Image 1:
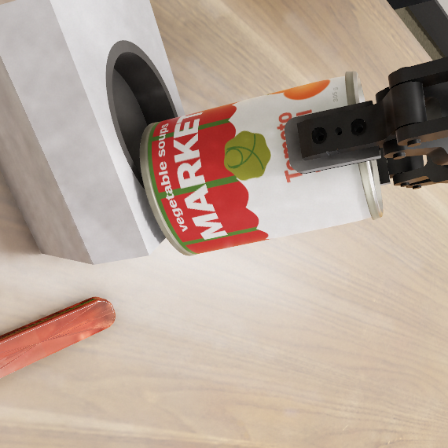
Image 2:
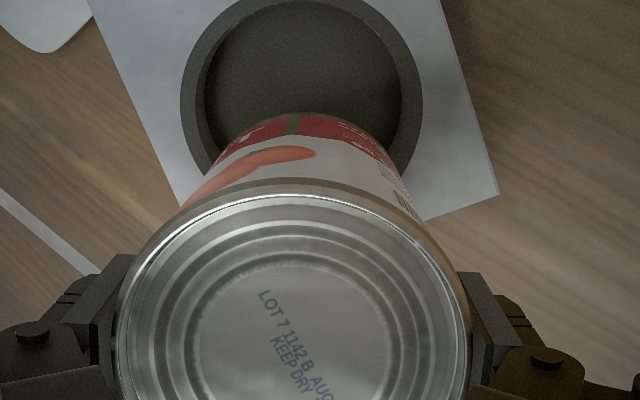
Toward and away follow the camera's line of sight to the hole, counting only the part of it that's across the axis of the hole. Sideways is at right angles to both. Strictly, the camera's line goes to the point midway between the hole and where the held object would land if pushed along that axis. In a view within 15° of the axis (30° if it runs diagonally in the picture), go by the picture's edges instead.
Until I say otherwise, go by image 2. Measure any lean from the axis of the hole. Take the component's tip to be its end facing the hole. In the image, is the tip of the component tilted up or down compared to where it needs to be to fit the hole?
down
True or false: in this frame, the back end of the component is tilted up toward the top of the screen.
True
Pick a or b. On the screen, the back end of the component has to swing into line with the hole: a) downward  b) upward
a
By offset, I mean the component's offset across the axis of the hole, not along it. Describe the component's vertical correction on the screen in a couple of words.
Move it up
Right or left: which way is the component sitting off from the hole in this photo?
right
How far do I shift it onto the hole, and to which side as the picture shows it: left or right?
1 mm to the left
